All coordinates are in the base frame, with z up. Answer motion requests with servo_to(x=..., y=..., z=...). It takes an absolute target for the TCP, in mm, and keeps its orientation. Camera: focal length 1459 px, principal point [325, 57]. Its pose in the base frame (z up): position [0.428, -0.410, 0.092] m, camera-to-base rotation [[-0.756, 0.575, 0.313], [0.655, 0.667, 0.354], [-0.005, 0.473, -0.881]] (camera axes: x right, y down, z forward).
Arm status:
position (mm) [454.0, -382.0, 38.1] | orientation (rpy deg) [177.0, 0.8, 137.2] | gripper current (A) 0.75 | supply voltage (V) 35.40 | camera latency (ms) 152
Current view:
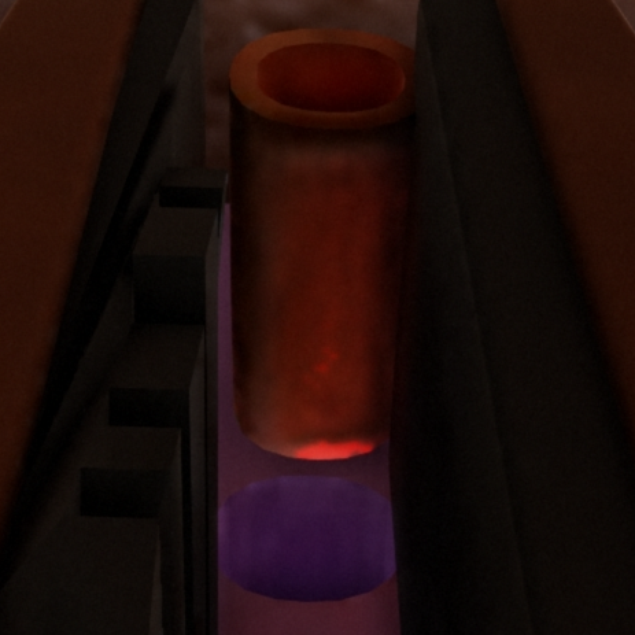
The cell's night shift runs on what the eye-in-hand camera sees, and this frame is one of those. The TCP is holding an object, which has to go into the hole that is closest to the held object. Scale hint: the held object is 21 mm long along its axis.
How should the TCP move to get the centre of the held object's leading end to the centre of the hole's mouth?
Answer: servo_to(x=460.5, y=-375.3, z=38.0)

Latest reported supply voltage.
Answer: 35.40 V

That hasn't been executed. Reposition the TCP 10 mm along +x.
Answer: servo_to(x=464.0, y=-382.0, z=38.1)
